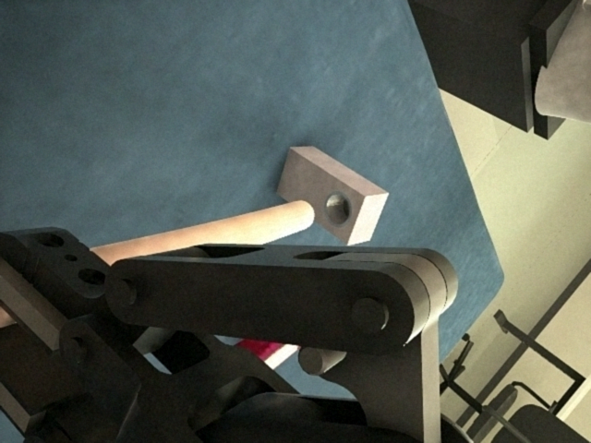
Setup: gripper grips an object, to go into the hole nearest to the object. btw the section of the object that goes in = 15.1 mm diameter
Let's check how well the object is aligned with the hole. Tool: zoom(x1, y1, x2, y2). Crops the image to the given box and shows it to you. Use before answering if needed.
zoom(180, 120, 390, 330)
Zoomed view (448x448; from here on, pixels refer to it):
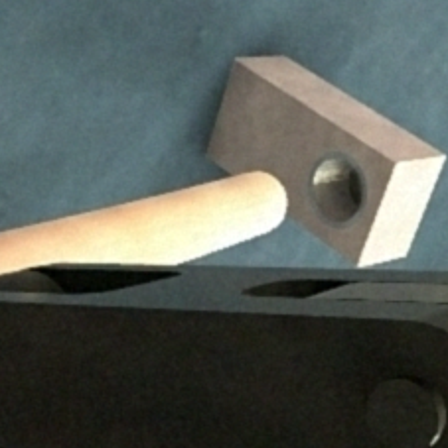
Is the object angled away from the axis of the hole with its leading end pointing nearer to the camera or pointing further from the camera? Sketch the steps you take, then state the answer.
If it were straight, the object would be seen about 44° from end-on
It's seen about 28° from end-on
Its rear end leans 44 - 28 = 16° nearer to the camera, so its leading end points further from the camera
So: further
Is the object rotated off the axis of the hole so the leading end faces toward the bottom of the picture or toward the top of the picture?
up
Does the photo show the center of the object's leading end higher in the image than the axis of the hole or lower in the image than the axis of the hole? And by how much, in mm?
higher, 0.5 mm
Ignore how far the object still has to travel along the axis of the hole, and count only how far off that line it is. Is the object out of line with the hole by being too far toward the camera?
Yes
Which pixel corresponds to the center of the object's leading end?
(263, 200)
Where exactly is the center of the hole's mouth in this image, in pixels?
(336, 190)
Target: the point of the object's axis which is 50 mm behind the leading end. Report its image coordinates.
(150, 229)
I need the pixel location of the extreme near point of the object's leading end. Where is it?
(288, 196)
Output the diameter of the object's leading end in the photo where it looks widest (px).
58 px
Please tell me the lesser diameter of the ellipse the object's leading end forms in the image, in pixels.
51 px
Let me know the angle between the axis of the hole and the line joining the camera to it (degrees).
41°
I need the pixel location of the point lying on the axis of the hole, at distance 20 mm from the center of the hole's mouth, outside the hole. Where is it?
(285, 198)
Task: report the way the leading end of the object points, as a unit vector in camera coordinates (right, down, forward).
[0.47, -0.13, 0.87]
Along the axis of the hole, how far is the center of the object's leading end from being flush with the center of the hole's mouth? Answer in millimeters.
32.3 mm
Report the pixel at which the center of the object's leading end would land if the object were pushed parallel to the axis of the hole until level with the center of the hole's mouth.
(349, 186)
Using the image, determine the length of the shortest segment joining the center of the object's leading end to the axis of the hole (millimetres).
4.5 mm
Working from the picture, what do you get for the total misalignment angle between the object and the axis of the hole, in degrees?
17°
